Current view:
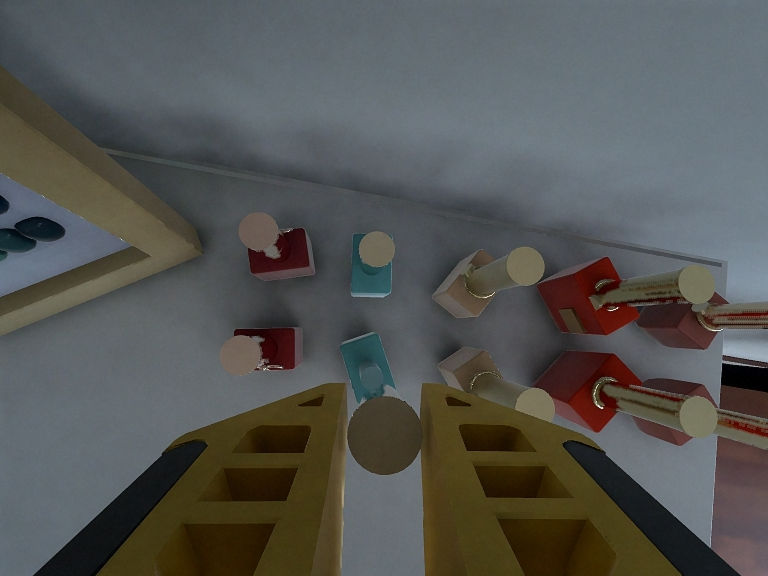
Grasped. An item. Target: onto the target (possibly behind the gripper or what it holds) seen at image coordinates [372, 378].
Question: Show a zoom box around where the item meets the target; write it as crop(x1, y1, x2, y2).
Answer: crop(330, 360, 430, 460)
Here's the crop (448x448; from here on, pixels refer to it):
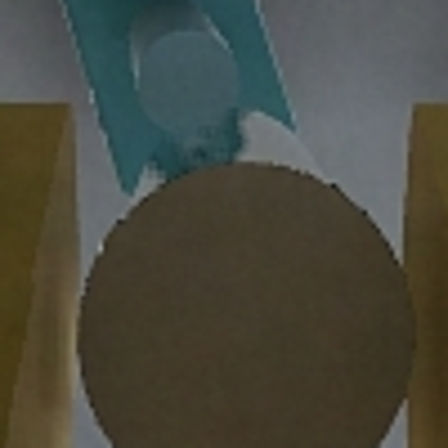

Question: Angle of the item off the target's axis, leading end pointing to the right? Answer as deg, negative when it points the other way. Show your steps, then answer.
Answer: Leading end at (230, 200)
30 mm back along its center line: (239, 276)
If it were straight, that would be at (274, 315)
The difference has a component of 34.6 px to the left
At about 19.32 px/mm, that's 34.6 / 19.32 = 1.8 mm
Its rear end leans asin(1.8 / 30) = 3° that way, so its leading end points to the right
So: 3

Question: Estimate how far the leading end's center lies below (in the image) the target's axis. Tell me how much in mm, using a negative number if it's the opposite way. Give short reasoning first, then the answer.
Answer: Leading end at (230, 200), target at (188, 82)
Gap along the axis ≈ 36.6 mm
Pushed straight on, it lands at (199, 119)
Its miss has a component of 37.5 px toward the bottom of the picture
Scale that way ≈ 11.4 px/mm
Offset = 37.5 / 11.4 = 3.3 mm
So: 3.3

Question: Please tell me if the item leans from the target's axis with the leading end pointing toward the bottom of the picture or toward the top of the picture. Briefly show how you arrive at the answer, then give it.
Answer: Leading end at (230, 200)
30 mm back along its center line: (239, 276)
If it were straight, that would be at (274, 315)
The difference has a component of 38.6 px toward the top of the picture
At about 19.98 px/mm, that's 38.6 / 19.98 = 1.9 mm
Its rear end leans asin(1.9 / 30) = 4° that way, so its leading end points toward the bottom of the picture
So: Down

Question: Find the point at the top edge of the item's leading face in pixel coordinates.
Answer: (230, 106)

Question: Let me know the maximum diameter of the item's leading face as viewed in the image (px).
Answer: 189 px

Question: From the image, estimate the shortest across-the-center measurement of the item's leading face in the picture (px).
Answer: 181 px

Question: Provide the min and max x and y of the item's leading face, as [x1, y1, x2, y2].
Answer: [139, 107, 321, 295]

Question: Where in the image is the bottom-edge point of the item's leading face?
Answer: (230, 296)

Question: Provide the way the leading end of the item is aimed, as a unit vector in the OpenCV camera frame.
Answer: [-0.02, 0.16, 0.99]

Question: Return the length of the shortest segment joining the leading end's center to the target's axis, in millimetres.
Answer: 3.4 mm
